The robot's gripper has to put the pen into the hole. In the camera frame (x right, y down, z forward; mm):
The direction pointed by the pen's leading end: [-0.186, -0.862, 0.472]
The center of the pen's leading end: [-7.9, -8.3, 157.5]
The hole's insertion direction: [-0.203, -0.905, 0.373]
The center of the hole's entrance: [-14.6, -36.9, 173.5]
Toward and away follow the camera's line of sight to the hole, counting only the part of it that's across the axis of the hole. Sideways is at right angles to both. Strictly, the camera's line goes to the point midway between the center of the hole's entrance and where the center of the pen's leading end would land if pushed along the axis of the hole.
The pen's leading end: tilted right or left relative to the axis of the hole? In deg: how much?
right, 1 degree
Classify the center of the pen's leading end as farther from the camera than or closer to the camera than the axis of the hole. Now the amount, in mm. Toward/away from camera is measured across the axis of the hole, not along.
closer, 3.9 mm
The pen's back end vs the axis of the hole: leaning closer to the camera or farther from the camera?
closer
